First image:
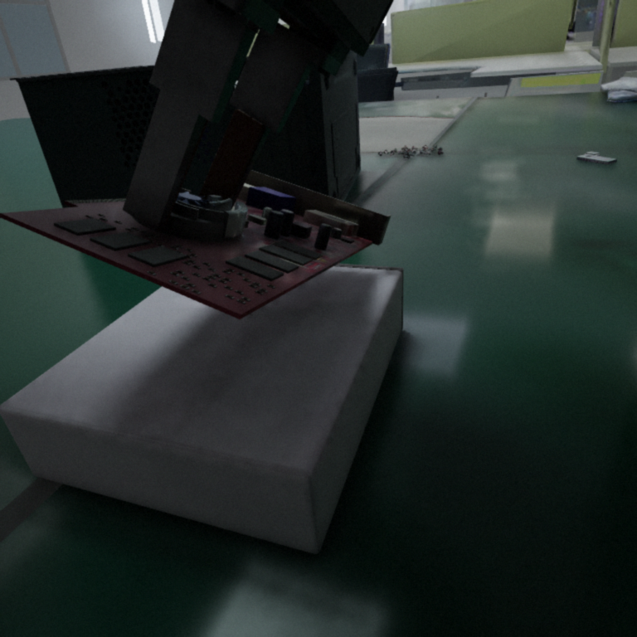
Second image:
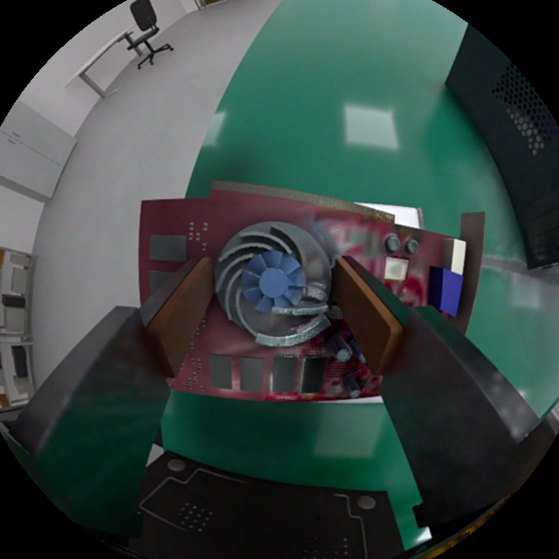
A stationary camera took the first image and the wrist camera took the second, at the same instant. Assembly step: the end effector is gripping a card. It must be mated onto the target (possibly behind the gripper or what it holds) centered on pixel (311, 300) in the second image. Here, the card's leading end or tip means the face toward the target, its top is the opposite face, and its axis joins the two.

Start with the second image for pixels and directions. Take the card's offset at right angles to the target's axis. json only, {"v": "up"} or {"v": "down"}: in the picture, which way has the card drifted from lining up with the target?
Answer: {"v": "down"}
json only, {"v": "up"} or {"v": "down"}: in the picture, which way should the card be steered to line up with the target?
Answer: {"v": "up"}
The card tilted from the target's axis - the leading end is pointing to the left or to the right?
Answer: left
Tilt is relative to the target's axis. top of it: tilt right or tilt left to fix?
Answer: left
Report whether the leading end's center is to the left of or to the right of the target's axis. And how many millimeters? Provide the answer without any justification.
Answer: right, 5.7 mm
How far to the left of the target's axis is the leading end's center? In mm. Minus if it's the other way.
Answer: -5.7
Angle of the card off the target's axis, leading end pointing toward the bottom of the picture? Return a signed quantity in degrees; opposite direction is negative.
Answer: -17
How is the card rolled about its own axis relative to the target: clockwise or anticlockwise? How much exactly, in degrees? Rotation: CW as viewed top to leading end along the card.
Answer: clockwise, 1 degree
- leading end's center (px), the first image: (236, 231)
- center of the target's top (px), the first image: (236, 323)
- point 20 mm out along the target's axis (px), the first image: (230, 289)
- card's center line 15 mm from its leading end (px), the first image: (242, 201)
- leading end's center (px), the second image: (321, 311)
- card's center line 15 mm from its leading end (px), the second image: (330, 323)
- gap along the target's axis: 49.0 mm
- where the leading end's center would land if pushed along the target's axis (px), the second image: (319, 309)
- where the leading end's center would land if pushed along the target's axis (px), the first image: (251, 319)
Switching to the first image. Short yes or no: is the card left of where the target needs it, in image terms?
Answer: No
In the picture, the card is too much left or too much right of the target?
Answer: Too much right
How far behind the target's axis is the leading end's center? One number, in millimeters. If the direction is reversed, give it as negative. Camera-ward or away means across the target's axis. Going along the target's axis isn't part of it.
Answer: 1.9
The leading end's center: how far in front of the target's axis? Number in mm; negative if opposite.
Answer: -1.9
